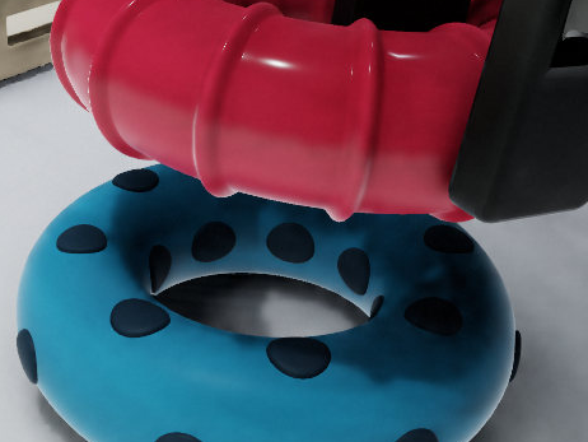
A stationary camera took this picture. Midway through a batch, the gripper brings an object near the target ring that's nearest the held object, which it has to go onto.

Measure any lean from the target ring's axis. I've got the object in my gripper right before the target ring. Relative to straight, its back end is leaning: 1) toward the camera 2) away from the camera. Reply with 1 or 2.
2
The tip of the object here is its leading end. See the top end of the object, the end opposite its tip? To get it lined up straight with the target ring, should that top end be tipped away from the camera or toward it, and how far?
Toward the camera, 3 degrees.
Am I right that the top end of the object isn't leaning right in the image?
No
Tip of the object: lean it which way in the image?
Right
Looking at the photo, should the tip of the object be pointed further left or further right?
It should be pointed further right.
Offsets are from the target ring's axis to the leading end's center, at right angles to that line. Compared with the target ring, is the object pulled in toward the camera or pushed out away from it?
Pushed out
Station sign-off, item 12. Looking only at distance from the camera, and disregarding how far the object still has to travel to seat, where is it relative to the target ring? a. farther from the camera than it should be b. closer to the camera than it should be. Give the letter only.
a
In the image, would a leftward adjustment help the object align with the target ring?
Yes
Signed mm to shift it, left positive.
7.2 mm
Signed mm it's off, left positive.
-7.2 mm
